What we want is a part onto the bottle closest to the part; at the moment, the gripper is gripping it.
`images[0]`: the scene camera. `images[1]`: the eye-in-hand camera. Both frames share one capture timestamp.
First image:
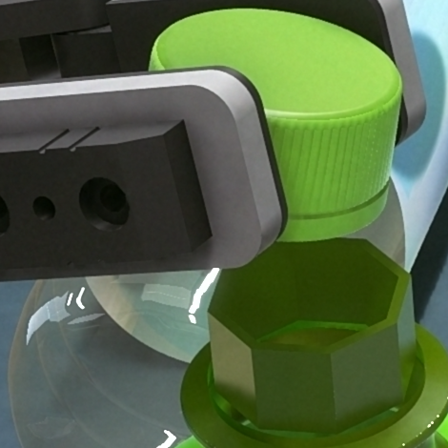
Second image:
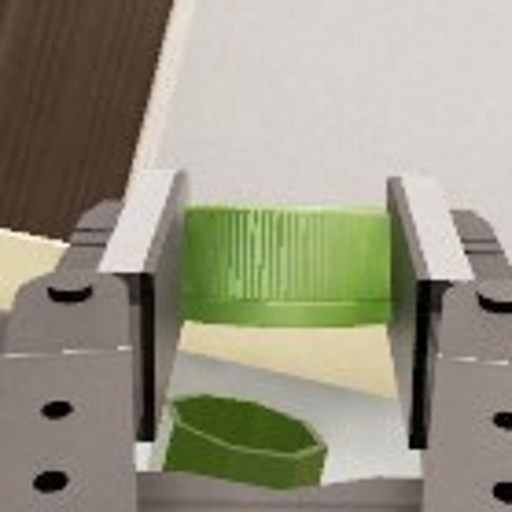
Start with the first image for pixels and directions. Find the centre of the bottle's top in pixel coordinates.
(308, 292)

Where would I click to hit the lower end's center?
(259, 180)

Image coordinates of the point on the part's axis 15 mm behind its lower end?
(278, 66)

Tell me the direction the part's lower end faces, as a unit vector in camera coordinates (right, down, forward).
[-0.16, 0.88, 0.45]

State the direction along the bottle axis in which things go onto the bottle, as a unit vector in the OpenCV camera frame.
[0.05, 0.81, 0.58]

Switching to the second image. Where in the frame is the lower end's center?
(285, 319)

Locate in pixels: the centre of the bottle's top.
(245, 422)

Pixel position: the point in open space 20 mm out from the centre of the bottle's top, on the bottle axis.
(278, 287)

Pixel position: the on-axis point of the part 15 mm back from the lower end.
(287, 212)

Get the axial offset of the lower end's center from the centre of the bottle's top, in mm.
17 mm

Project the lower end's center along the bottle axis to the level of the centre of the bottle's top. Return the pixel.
(256, 435)

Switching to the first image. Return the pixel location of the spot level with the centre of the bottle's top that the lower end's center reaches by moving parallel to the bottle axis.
(270, 293)

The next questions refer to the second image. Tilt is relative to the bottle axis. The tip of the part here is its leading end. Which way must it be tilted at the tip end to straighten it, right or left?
left

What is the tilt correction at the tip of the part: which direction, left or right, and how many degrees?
Left, 13°

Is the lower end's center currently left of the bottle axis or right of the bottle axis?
right

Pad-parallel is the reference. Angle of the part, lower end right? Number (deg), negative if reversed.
0

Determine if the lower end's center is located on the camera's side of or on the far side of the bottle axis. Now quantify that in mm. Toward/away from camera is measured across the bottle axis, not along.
camera's side, 4 mm

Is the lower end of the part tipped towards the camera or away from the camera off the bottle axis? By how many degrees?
towards, 7 degrees

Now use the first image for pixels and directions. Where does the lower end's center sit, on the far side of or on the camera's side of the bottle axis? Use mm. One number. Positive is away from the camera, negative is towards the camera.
1

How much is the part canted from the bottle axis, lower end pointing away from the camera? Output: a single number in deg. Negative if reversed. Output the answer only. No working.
-7

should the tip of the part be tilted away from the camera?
yes
